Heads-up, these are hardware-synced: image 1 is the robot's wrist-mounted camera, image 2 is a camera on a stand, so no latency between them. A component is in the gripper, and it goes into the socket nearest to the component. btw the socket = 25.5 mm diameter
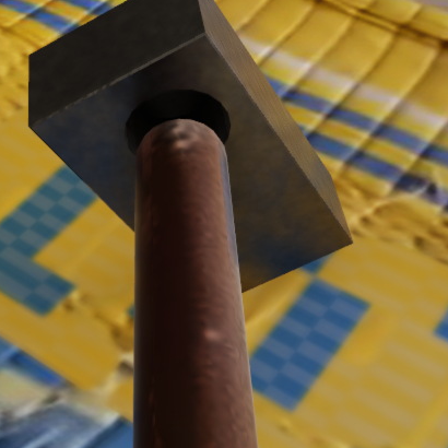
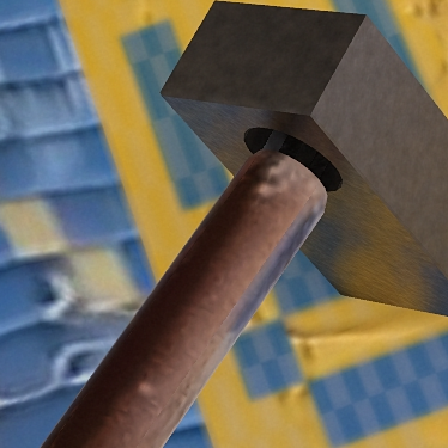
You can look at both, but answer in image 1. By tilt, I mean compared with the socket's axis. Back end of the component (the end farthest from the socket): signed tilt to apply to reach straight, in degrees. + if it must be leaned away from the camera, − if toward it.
4.3°
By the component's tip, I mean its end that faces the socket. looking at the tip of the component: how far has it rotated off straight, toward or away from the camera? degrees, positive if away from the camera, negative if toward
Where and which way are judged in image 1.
+4.3°
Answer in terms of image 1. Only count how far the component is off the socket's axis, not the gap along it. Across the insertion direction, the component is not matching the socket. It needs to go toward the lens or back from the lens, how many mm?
Toward the lens, 4.7 mm.
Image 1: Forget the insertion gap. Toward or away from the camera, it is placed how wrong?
Too far away from the camera
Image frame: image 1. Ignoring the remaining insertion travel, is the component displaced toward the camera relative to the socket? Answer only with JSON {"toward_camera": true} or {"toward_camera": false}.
{"toward_camera": false}
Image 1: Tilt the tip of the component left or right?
Left
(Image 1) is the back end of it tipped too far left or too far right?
left
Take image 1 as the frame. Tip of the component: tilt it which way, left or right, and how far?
4.2° to the left
